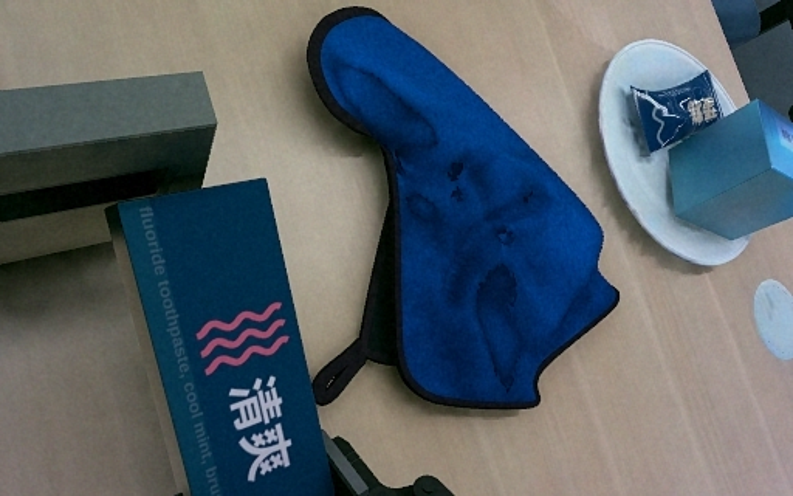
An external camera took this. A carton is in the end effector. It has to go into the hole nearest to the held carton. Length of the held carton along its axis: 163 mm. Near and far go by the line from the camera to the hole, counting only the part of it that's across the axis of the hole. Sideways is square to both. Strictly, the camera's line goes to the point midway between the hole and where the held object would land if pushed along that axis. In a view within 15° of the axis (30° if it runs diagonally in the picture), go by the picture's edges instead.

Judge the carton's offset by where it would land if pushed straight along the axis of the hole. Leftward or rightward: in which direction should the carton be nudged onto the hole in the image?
Leftward
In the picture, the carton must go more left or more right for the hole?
More left
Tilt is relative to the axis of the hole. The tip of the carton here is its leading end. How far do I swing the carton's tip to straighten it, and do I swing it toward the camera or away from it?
14°, away from the camera
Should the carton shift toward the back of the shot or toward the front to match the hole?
Toward the front
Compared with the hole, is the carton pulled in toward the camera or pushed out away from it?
Pushed out
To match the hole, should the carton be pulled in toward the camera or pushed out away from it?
Pulled in
